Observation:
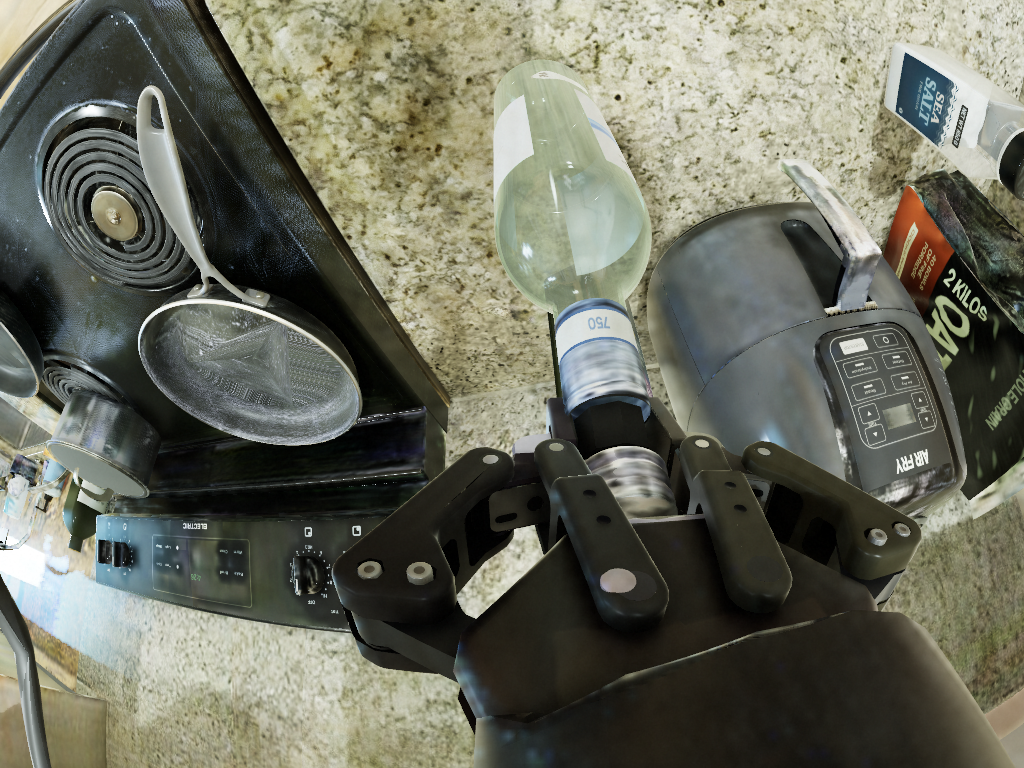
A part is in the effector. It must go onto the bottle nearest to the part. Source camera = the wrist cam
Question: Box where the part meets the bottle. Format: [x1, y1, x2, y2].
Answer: [540, 430, 680, 570]
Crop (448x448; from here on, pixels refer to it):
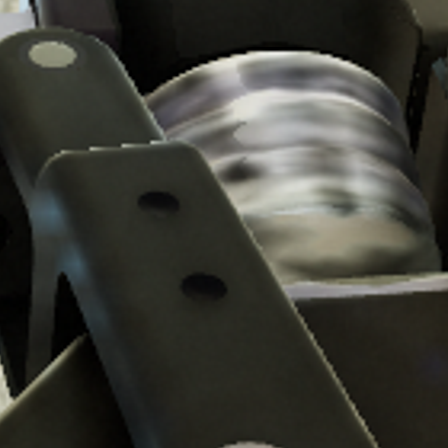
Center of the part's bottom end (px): (255, 150)
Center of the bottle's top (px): (242, 96)
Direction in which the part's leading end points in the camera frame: [0.02, -0.64, 0.77]
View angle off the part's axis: 52°
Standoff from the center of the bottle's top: 7 mm
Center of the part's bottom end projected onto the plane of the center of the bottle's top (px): (246, 88)
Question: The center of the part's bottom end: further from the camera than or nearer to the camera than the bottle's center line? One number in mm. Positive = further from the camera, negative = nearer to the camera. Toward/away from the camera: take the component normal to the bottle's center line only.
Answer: -2
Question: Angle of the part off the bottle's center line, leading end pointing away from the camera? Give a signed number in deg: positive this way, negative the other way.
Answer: 16
